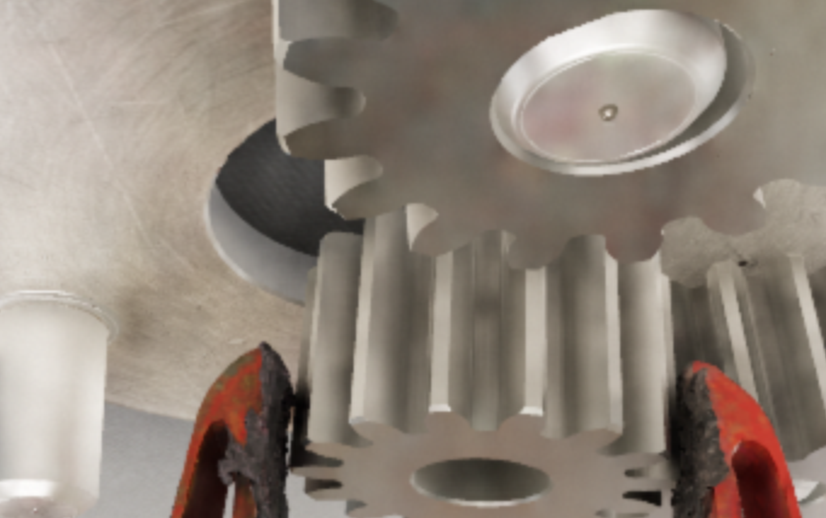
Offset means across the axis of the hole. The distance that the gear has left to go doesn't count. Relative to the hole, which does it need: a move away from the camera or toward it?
toward
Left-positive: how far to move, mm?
5 mm
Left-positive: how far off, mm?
-5 mm
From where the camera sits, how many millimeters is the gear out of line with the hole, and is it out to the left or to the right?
5 mm, to the right
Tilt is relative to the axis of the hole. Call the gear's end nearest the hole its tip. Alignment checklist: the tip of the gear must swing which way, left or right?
left
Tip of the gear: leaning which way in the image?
Right
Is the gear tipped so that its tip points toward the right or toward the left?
Its tip points toward the right.
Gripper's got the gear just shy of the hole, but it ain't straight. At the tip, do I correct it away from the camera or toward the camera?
Toward
